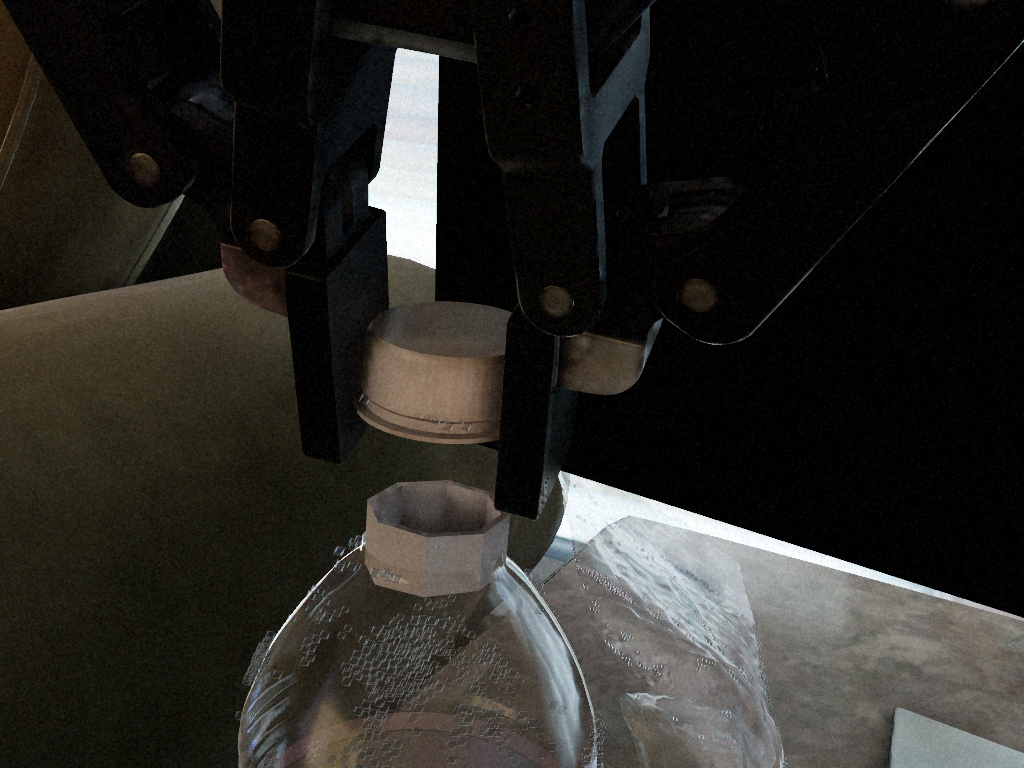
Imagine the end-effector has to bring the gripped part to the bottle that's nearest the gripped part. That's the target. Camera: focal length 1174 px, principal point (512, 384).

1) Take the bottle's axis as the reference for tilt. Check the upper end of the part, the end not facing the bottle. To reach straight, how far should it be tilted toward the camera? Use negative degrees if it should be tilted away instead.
-5°
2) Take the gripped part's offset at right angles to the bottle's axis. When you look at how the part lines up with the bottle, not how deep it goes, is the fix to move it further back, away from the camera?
Yes
